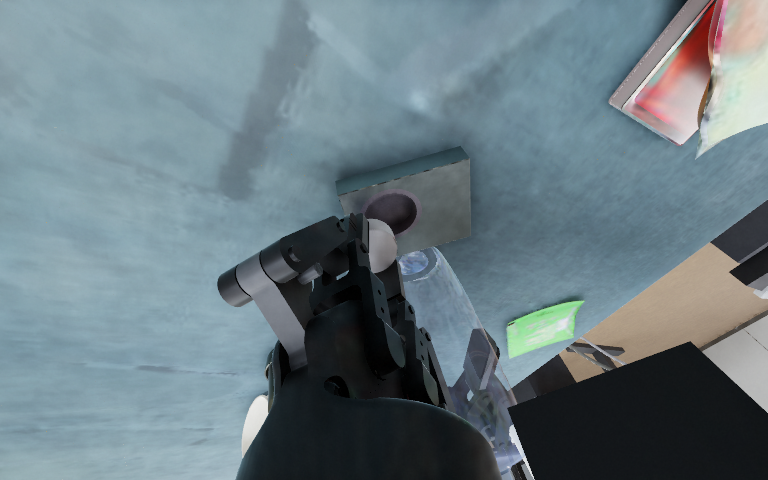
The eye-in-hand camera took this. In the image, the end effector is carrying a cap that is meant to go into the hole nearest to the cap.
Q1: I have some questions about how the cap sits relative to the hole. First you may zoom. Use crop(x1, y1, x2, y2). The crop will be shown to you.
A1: crop(270, 130, 460, 320)
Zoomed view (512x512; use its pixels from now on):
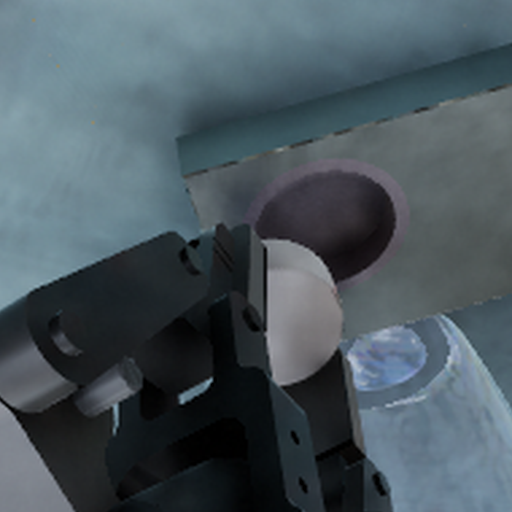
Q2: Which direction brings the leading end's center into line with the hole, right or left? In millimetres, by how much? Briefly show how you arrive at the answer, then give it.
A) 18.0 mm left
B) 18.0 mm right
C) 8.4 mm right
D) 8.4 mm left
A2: Leading end at x=268, y=297, hole at x=325, y=231
Gap along the axis ≈ 15.3 mm
Pushed straight in, it lands at x=258, y=256
Its miss has a component of 71.3 px left
Scale that way ≈ 3.96 px/mm
Offset = 71.3 / 3.96 = 18.0 mm
Answer: B
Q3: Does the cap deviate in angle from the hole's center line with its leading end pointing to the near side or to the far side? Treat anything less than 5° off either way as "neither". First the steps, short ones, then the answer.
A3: Leading end at x=268, y=297
10 mm back along its center line: x=272, y=317
If it were straight, that would be at x=274, y=325
The difference has a component of 7.8 px to the near side
At about 3.06 px/mm, that's 7.8 / 3.06 = 2.5 mm
Its back end leans asin(2.5 / 10) = 14° that way, so its leading end points to the far side
Answer: Far side
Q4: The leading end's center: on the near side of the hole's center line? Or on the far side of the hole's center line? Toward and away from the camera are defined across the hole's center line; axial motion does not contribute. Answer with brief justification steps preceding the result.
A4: Leading end at x=268, y=297, hole at x=325, y=231
Gap along the axis ≈ 15.3 mm
Pushed straight in, it lands at x=258, y=256
Its miss has a component of 6.7 px to the far side
Scale that way ≈ 3.02 px/mm
Offset = 6.7 / 3.02 = 2.2 mm
Answer: Far side
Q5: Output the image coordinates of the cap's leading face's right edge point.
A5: x=331, y=278
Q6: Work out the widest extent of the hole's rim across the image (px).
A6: 144
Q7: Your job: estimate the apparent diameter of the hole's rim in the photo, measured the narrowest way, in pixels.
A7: 110
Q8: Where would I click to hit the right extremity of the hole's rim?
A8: x=395, y=211
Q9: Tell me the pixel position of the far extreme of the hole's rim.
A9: x=338, y=282
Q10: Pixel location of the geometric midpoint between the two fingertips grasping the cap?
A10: x=263, y=326
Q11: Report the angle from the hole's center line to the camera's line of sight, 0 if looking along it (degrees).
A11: 40
